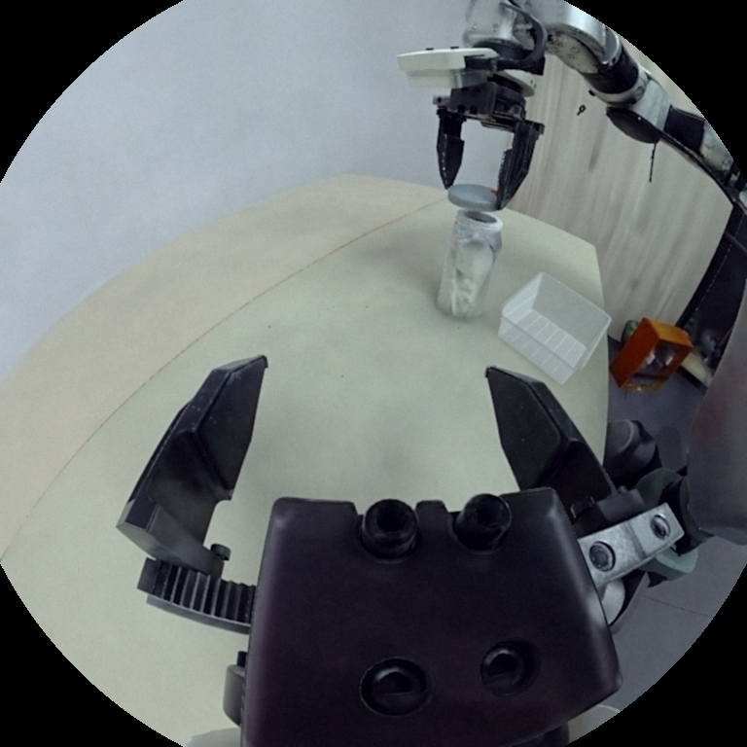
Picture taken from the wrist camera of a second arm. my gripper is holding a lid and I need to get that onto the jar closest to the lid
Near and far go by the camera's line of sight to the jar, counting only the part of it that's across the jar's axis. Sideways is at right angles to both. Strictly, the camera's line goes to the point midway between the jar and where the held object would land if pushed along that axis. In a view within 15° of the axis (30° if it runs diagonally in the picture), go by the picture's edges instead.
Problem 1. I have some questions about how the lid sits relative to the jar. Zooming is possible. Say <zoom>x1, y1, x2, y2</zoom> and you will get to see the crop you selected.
<zoom>420, 160, 540, 280</zoom>
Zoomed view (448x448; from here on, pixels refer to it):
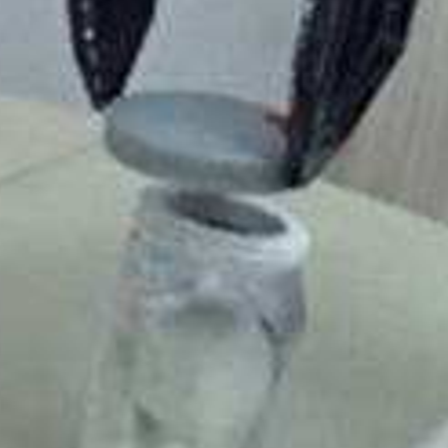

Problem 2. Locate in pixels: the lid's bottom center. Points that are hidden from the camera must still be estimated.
(209, 154)

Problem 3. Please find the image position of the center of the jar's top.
(223, 210)

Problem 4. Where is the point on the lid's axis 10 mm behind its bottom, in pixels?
(212, 116)

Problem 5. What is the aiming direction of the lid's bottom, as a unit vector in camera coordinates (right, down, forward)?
[0.10, 0.57, 0.82]

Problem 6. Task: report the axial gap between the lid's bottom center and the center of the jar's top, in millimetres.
16

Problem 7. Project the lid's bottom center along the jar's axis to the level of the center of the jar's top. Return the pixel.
(197, 214)

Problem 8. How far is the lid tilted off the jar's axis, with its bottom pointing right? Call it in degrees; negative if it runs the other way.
+4

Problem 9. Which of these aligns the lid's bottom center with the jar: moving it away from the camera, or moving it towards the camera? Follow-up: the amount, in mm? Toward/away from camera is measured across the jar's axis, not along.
Unclear from this view: probably between 1 mm towards and 14 mm away. A closer look or another angle would help.

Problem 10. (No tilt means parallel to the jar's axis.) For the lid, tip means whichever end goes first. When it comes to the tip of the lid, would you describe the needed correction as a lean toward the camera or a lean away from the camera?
Toward

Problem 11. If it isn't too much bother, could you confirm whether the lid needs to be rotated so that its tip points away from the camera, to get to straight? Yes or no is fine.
No
